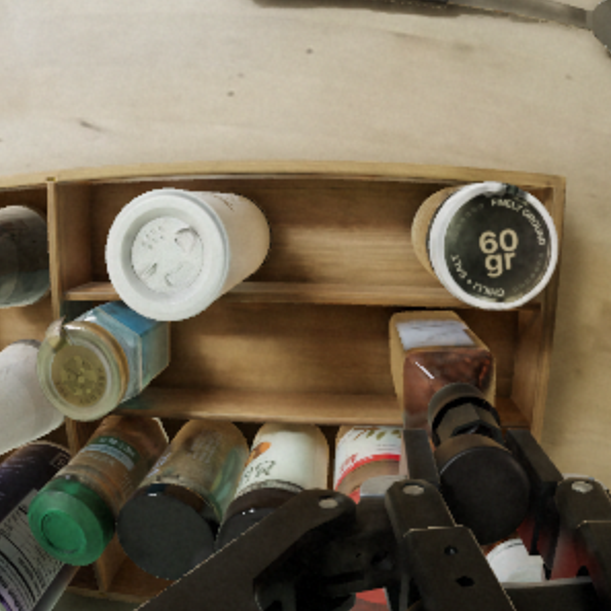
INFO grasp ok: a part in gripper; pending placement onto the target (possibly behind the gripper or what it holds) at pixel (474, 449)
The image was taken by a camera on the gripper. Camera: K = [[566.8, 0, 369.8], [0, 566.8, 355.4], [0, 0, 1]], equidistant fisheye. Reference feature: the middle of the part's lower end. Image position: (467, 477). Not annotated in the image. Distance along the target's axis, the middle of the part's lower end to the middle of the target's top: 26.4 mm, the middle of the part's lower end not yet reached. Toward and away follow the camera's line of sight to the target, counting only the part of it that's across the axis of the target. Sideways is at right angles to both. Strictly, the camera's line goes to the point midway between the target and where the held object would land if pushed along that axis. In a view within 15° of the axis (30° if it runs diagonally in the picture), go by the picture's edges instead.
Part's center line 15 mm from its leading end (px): (478, 492)
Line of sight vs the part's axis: 19 degrees
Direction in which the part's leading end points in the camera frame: [-0.03, -0.04, 1.00]
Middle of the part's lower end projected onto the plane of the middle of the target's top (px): (452, 441)
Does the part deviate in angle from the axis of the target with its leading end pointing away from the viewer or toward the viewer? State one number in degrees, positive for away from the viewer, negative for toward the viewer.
+12
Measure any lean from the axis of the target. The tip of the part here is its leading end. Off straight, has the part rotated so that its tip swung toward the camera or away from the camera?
Away from the camera
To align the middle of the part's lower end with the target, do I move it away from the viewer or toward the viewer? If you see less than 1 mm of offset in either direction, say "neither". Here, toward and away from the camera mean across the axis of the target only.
Away
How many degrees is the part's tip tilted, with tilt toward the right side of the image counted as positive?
-5°
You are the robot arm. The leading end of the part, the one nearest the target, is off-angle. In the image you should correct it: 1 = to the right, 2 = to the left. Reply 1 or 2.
1
